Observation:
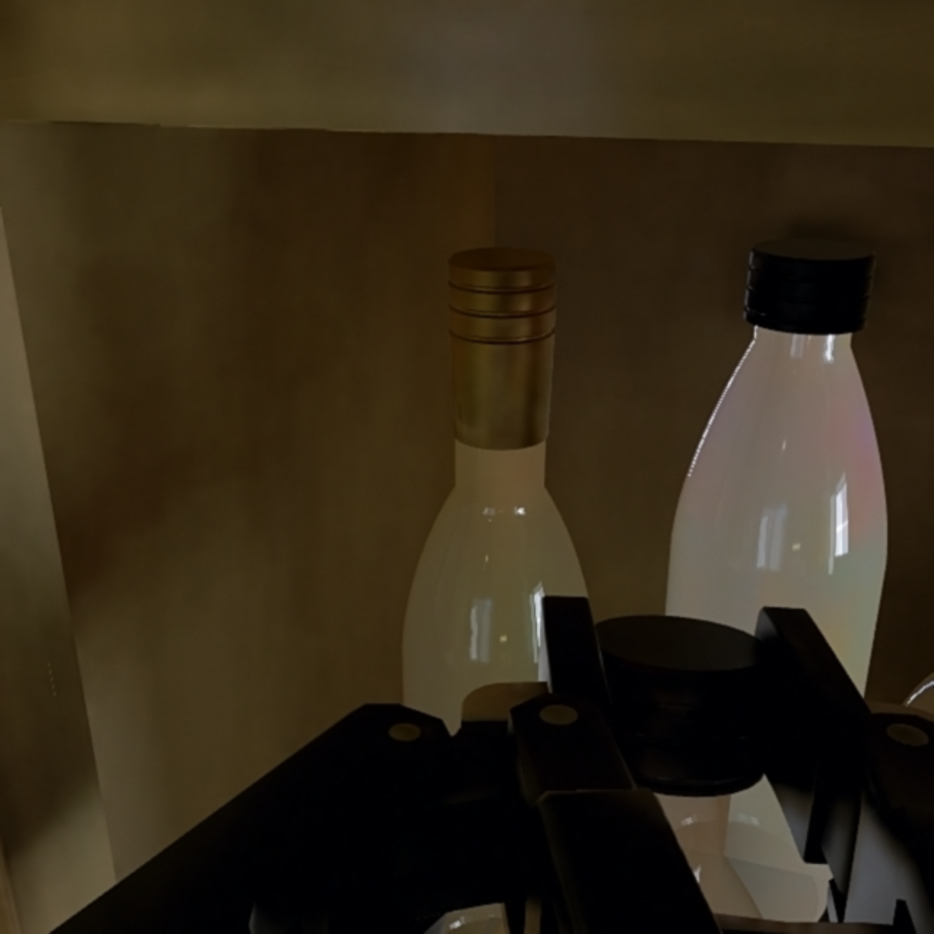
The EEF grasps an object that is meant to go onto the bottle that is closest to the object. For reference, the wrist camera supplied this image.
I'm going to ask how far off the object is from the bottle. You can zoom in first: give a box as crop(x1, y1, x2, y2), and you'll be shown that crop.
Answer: crop(500, 620, 800, 920)
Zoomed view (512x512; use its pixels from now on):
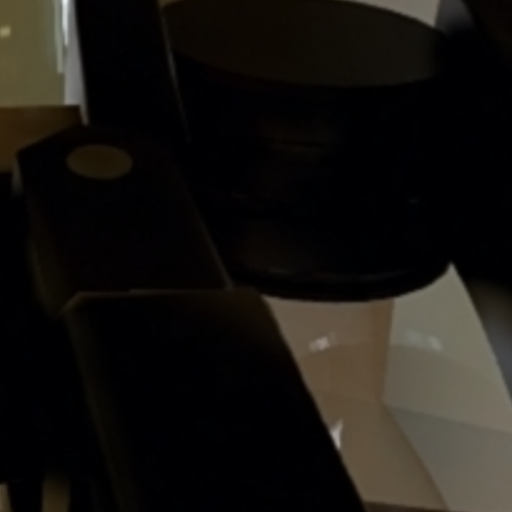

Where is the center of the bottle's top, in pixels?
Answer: [262, 258]

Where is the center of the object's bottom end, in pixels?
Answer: [287, 231]

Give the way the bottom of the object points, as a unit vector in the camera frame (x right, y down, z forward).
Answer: [-0.04, 0.99, 0.14]

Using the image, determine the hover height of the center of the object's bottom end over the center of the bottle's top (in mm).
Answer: 5.7

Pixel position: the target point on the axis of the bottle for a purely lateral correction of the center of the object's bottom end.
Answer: [266, 208]

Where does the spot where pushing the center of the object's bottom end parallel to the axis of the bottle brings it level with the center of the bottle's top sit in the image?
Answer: [282, 281]

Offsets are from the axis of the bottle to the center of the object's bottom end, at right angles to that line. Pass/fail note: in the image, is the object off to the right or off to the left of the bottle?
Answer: Off to the right

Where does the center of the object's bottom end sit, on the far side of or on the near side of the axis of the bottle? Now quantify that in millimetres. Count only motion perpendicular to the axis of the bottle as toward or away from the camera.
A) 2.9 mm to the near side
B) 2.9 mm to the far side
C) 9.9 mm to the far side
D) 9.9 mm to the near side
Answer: A

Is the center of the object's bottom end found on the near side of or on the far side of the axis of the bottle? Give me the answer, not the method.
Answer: near side

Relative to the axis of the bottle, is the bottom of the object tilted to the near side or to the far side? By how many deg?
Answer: 14° to the near side

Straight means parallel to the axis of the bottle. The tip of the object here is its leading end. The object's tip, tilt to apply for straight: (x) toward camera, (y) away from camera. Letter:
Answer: y
